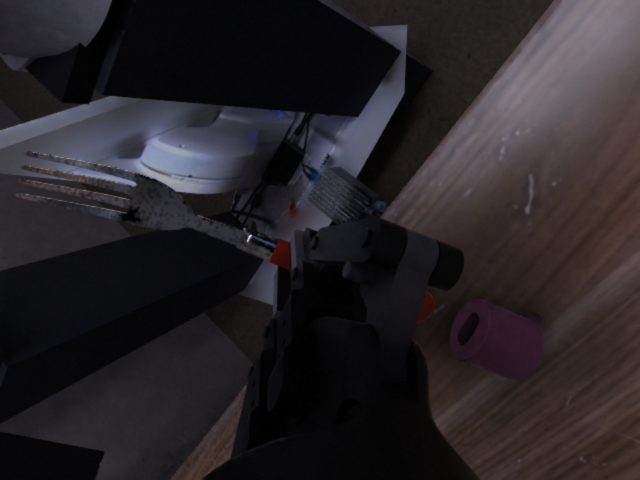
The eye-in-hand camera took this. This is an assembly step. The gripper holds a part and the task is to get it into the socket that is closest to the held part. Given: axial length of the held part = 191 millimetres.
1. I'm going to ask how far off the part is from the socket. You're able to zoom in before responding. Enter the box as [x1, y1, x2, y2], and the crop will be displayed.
[390, 270, 490, 370]
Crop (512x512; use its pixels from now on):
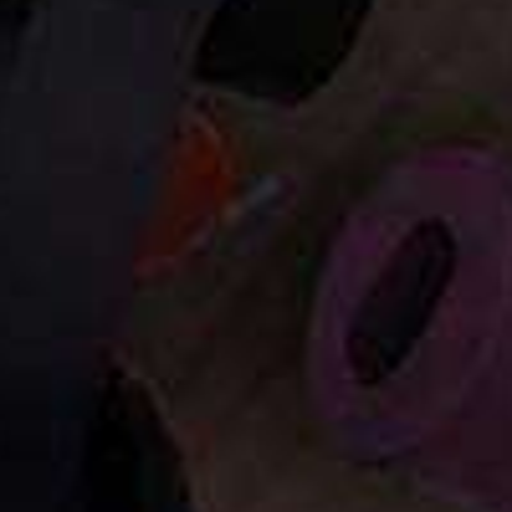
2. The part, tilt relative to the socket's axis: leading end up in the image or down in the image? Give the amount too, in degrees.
up, 0.9 degrees
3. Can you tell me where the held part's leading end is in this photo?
[207, 207]
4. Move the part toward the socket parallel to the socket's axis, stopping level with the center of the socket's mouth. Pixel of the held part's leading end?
[404, 286]
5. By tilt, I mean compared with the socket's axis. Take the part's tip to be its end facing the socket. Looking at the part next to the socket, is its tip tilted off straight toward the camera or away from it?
Its tip is tilted off away from the camera.
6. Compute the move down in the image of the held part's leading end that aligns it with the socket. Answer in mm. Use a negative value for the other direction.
1.6
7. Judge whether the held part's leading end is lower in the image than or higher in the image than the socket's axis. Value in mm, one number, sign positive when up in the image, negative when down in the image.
1.6
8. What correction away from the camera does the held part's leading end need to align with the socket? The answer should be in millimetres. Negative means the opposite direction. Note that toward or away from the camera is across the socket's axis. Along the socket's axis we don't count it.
-0.3
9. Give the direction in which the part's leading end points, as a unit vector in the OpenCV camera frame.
[0.91, 0.36, 0.21]
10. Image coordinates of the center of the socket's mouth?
[400, 301]
